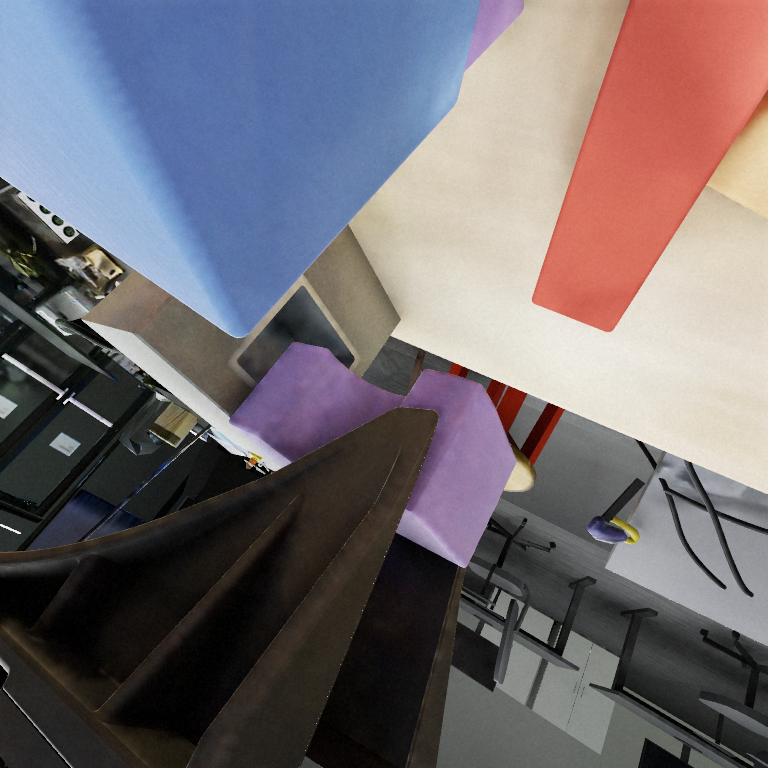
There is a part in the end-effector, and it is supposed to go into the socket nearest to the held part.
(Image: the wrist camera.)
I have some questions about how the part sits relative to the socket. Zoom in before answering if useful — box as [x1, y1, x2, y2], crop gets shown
[100, 170, 550, 620]
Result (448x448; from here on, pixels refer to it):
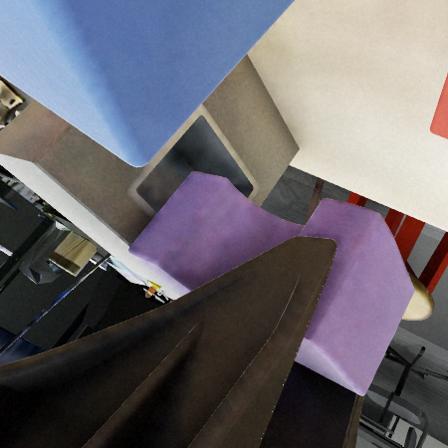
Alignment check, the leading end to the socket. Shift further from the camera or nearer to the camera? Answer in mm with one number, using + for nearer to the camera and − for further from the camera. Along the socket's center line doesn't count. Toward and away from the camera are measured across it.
-0.1
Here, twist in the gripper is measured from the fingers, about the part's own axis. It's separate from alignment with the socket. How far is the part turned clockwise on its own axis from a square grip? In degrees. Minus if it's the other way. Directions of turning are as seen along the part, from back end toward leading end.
0
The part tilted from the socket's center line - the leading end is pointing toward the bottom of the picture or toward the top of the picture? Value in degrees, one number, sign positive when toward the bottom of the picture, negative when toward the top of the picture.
-1
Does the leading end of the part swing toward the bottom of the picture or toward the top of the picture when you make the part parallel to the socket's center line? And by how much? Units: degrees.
1° down
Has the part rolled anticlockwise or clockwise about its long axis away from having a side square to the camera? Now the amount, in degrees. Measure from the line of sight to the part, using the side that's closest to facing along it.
20° clockwise
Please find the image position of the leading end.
[192, 241]
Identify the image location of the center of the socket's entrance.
[202, 189]
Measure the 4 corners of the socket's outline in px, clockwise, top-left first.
[201, 112], [254, 188], [203, 259], [134, 190]
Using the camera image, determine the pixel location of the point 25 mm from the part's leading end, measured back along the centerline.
[239, 258]
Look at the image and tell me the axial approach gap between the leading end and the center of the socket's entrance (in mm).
3.1
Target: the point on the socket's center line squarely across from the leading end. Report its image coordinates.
[207, 190]
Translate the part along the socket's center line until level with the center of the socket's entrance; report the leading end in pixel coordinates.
[187, 239]
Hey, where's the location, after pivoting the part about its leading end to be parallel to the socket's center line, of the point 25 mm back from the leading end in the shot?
[239, 257]
